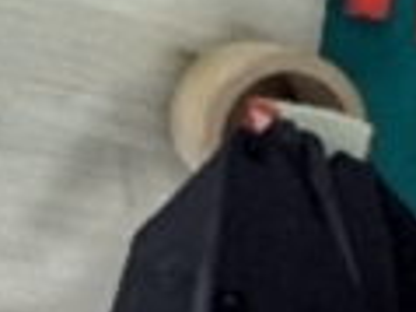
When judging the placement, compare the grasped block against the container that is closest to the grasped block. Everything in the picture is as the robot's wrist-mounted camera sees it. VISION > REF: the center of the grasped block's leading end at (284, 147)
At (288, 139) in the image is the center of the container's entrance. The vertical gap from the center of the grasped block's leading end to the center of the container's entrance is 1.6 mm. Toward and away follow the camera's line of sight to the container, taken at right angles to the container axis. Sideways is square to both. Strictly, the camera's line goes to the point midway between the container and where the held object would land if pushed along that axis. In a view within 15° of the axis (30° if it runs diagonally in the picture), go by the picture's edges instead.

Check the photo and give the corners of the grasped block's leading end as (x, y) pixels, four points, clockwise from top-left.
(249, 96), (334, 111), (317, 196), (231, 185)
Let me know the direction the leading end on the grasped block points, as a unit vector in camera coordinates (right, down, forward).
[-0.37, -0.08, 0.93]
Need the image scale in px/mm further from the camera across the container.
2.8
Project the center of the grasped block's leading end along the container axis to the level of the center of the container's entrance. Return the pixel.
(282, 146)
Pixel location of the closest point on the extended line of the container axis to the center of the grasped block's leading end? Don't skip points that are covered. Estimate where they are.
(289, 140)
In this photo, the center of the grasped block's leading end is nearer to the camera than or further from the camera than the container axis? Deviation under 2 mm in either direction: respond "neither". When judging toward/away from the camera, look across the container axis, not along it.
neither
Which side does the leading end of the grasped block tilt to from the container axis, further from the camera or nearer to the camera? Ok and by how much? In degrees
0.4 degrees nearer
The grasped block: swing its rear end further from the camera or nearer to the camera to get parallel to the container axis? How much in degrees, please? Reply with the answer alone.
0.4 degrees nearer
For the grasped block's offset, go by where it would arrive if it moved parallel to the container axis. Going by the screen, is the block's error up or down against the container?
The error is down on the screen.
